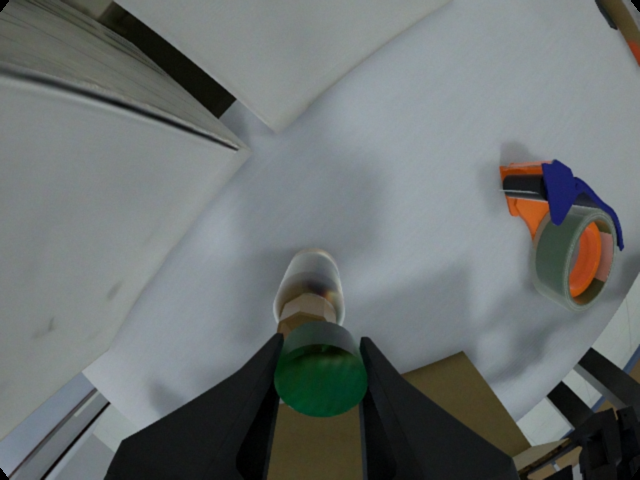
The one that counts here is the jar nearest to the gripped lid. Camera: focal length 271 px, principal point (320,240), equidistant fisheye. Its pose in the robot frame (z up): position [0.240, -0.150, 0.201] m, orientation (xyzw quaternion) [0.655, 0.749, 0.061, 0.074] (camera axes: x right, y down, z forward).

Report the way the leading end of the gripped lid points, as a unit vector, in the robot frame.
[0.13, 0.01, -0.99]
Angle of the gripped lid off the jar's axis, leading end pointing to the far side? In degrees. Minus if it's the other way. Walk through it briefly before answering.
If it were straight, the gripped lid would be seen about 35° from end-on
It's seen about 28° from end-on
Its tail end leans 35 - 28 = 7° to the near side, so its leading end points to the far side
Answer: 7
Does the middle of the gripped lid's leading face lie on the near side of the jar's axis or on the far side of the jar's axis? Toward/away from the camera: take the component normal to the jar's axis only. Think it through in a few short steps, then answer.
Leading end at (320,355), jar at (305,339)
Gap along the axis ≈ 6.6 mm
Pushed straight on, it lands at (321,347)
Its miss has a component of 6.1 px to the far side
Scale that way ≈ 1.93 px/mm
Offset = 6.1 / 1.93 = 3.2 mm
Answer: far side
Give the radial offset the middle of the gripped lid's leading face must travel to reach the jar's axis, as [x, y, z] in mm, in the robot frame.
[-2.9, -7.2, 0.0]
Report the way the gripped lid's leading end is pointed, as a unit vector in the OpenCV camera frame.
[0.02, -0.06, 1.00]
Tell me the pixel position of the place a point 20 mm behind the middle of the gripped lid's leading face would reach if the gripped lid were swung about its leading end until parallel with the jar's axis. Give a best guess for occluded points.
(319,388)
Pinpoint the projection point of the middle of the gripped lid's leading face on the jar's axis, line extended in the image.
(303,347)
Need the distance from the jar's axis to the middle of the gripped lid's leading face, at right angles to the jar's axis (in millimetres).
7.7 mm
